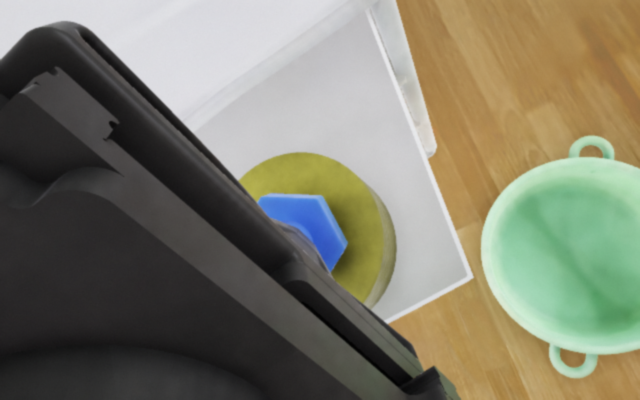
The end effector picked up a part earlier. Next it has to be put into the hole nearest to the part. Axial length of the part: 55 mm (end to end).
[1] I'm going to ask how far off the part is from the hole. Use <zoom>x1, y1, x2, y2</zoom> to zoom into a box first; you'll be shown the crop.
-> <zoom>220, 100, 480, 360</zoom>
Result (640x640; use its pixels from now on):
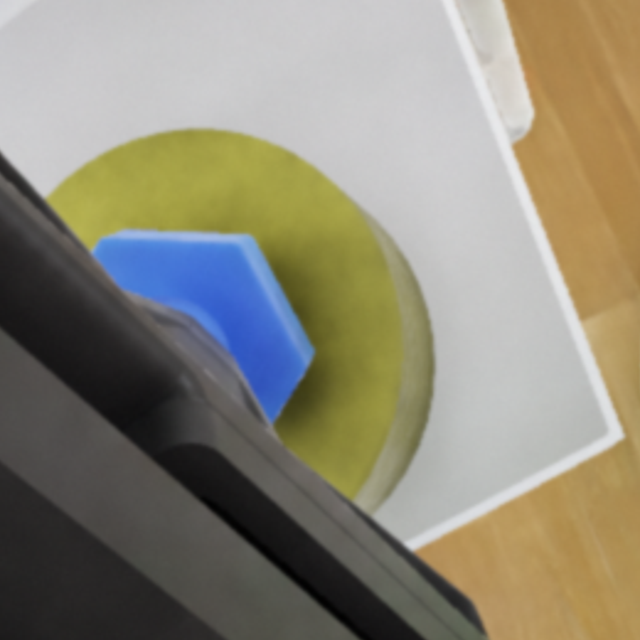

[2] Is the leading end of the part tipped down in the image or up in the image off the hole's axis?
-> Up

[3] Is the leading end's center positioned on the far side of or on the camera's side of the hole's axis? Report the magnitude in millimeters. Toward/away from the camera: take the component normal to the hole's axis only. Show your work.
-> Leading end at (185, 344), hole at (174, 350)
Gap along the axis ≈ 9.1 mm
Pushed straight in, it lands at (203, 348)
Its miss has a component of 27.8 px towards the camera
Scale that way ≈ 4.68 px/mm
Offset = 27.8 / 4.68 = 5.9 mm
Answer: Camera's side, 5.9 mm

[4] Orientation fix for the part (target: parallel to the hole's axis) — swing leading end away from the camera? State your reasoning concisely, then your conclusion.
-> Leading end at (185, 344)
10 mm back along its center line: (172, 356)
If it were straight, that would be at (163, 339)
The difference has a component of 11.0 px towards the camera
At about 5.11 px/mm, that's 11.0 / 5.11 = 2.2 mm
Its rear end leans asin(2.2 / 10) = 13° that way, so its leading end points away from the camera
Answer: No

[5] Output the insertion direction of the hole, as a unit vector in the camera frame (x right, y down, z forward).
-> [0.34, 0.17, 0.93]
